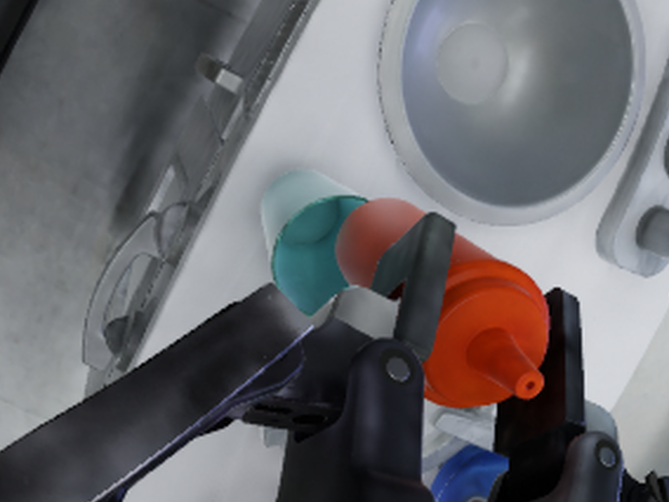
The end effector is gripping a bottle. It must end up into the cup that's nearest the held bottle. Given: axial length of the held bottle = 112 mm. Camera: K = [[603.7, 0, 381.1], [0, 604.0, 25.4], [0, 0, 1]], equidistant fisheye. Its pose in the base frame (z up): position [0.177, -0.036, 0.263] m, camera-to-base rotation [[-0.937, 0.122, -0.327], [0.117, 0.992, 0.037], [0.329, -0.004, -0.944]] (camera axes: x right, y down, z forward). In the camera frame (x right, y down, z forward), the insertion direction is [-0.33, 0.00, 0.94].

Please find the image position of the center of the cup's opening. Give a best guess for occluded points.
[340, 260]
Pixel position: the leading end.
[385, 246]
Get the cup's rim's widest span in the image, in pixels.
131 px
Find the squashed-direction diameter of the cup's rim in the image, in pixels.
116 px
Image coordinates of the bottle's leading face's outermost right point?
[433, 241]
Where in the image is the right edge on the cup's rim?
[402, 253]
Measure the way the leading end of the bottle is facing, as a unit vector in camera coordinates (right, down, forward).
[-0.22, 0.11, 0.97]
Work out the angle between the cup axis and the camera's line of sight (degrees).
26 degrees
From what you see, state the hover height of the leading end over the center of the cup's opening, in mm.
7.9 mm
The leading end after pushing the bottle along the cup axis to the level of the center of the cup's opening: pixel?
[377, 238]
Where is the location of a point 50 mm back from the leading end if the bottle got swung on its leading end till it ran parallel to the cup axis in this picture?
[447, 305]
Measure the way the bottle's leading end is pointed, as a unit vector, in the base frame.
[-0.10, 0.12, -0.99]
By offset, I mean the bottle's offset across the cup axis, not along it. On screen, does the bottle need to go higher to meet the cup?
No
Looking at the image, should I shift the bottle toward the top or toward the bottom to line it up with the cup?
Shift it toward the bottom of the image.
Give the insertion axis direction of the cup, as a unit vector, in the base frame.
[0.00, 0.00, -1.00]
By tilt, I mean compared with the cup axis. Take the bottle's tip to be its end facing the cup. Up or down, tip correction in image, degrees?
Up 6°
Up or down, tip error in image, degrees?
Down 6°
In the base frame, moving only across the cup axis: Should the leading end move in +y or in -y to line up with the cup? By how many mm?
+y, 5.0 mm
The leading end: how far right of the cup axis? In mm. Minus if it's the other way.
13.9
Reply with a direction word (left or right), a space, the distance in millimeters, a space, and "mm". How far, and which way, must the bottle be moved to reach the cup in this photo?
left 13.9 mm
